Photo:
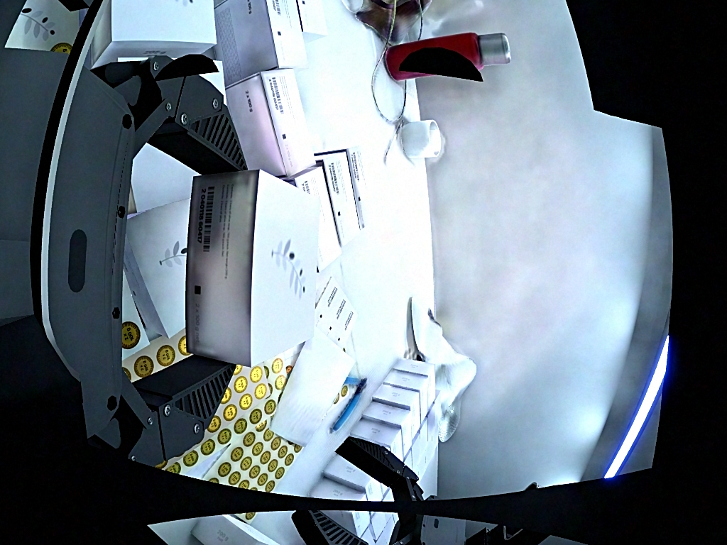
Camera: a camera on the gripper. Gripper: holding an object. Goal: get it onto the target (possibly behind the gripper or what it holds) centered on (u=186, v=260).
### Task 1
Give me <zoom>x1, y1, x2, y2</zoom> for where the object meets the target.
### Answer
<zoom>50, 140, 350, 440</zoom>
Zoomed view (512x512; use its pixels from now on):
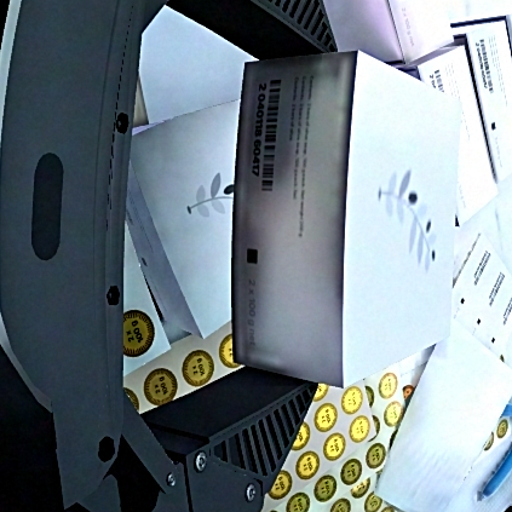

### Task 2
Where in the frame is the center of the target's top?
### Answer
(233, 205)

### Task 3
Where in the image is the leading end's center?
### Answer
(307, 213)

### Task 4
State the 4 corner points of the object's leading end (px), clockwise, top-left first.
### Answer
(244, 61), (369, 103), (359, 323), (232, 362)

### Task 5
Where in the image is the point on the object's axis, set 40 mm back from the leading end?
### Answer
(394, 219)

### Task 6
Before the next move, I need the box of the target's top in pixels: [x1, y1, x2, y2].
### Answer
[122, 78, 325, 340]

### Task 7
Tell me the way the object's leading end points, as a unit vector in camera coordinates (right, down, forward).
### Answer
[-0.97, -0.06, 0.24]

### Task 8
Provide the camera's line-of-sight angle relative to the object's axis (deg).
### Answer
53.6°

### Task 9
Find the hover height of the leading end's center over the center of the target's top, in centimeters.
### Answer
7.03 cm

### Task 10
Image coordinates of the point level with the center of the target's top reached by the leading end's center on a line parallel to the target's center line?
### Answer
(221, 205)

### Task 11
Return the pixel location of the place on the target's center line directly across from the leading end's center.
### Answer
(320, 213)

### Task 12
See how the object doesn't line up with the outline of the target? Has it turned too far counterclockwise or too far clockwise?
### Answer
clockwise

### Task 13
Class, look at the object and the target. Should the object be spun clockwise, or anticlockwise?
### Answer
anticlockwise

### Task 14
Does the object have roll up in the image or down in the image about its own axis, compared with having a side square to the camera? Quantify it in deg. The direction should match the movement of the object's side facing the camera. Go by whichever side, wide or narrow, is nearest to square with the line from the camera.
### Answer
down, 1.8°

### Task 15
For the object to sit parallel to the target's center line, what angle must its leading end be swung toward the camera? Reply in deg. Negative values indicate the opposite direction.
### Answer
-15.7

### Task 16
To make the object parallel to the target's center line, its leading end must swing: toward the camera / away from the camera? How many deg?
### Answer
away, 15.7°

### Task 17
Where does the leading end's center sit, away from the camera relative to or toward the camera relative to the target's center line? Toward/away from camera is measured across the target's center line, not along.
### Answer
toward

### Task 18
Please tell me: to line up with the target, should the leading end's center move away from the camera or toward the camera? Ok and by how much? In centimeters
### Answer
away, 0.72 cm

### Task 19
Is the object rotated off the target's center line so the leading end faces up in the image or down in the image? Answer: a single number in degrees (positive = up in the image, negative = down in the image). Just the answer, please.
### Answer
-1.5
